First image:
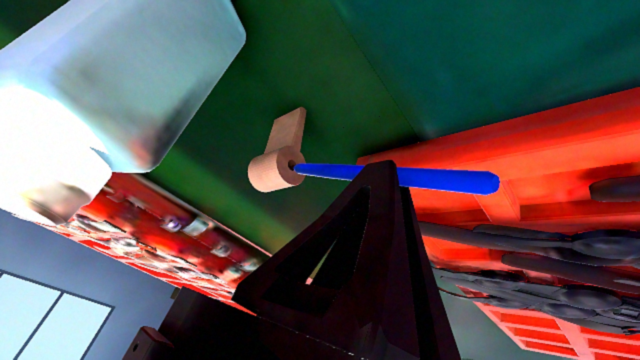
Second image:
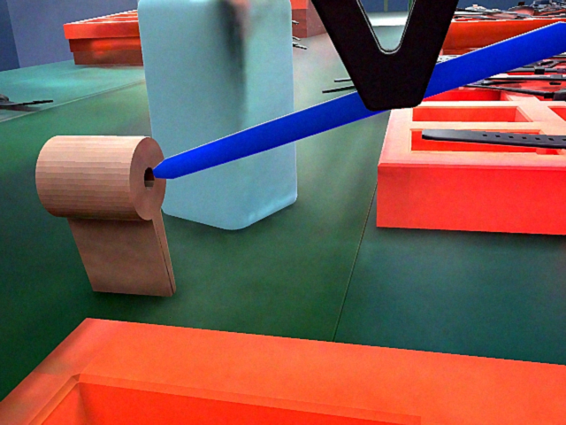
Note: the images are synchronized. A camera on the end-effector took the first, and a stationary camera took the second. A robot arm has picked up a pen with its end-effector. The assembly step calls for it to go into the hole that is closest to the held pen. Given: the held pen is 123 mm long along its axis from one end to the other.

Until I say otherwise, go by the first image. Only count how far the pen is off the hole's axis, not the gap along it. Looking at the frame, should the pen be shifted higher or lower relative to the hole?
Higher
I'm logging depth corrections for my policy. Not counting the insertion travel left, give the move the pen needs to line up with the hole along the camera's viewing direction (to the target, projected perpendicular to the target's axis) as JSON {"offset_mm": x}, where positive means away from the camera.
{"offset_mm": 0.7}
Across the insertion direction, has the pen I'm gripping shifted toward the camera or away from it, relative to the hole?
It has shifted toward the camera.
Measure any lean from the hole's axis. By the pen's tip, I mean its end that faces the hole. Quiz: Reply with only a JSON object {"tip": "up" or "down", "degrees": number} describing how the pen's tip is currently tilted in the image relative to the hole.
{"tip": "up", "degrees": 10.4}
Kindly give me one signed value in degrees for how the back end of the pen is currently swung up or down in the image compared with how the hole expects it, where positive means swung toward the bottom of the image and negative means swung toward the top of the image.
+10.4°
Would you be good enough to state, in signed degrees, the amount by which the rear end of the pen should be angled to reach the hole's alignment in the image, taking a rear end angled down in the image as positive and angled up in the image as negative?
-10.4°
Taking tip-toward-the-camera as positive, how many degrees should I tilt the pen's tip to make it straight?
15.1 degrees
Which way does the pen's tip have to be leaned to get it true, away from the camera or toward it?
Toward
